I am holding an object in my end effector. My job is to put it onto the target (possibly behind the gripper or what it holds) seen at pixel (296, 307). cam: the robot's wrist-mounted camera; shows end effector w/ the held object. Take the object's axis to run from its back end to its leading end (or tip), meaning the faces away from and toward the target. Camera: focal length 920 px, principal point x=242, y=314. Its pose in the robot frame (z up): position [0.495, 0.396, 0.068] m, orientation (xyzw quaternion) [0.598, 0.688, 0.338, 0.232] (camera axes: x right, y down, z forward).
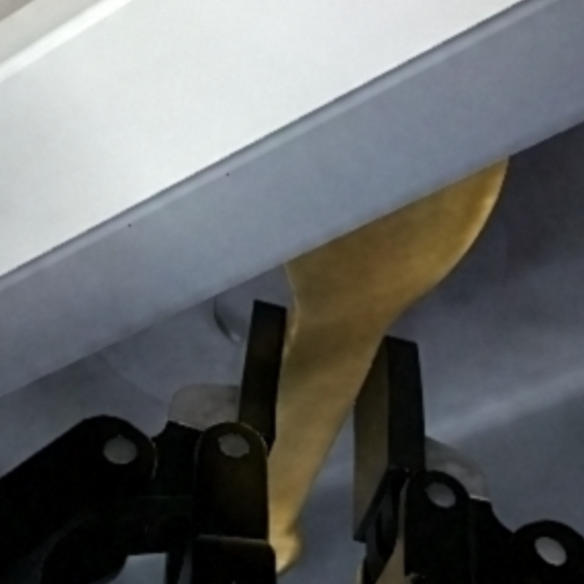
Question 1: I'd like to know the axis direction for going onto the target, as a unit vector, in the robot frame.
[0.00, 0.00, -1.00]
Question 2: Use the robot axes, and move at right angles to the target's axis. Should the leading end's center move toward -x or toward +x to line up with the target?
-x
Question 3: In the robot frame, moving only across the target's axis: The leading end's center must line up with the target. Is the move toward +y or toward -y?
-y
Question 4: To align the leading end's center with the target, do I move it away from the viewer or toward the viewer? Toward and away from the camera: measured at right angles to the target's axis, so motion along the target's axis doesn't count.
Toward
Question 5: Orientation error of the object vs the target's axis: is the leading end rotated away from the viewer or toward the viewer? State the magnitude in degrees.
Away, 2.3°
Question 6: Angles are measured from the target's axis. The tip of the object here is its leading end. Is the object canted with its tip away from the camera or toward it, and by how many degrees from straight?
Tip away from the camera, 2.3°
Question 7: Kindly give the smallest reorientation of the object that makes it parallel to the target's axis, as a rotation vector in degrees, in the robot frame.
[4, 4, 0]
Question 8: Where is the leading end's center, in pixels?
x=305, y=362
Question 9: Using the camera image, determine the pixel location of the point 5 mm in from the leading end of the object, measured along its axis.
x=310, y=380
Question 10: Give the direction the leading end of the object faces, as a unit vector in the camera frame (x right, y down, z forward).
[-0.16, -0.70, 0.70]
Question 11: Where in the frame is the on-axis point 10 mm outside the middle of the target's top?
x=301, y=341
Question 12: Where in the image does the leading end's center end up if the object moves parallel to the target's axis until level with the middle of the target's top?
x=298, y=319
